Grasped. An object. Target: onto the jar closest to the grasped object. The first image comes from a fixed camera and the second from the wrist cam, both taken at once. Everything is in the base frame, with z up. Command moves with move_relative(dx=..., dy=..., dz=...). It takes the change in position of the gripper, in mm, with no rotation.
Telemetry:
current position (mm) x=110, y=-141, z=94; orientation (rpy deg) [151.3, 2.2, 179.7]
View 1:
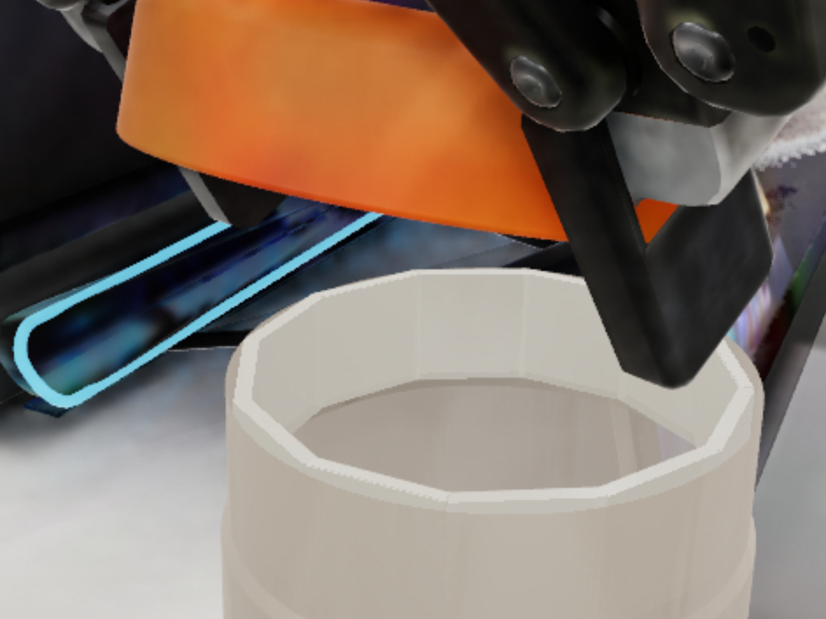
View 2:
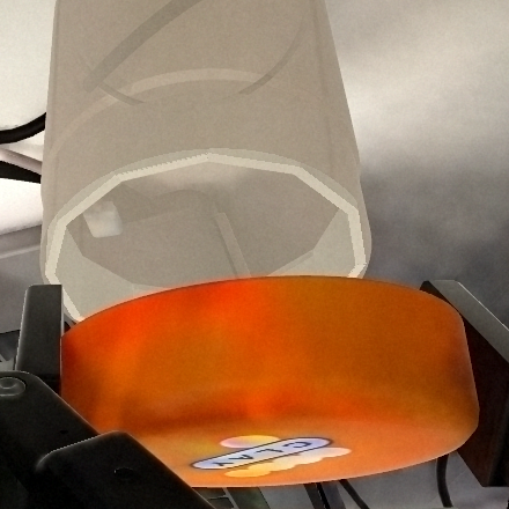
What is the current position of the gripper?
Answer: x=110, y=-141, z=94

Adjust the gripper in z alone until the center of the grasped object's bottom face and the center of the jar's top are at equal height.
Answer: move_relative(dx=0, dy=0, dz=-24)
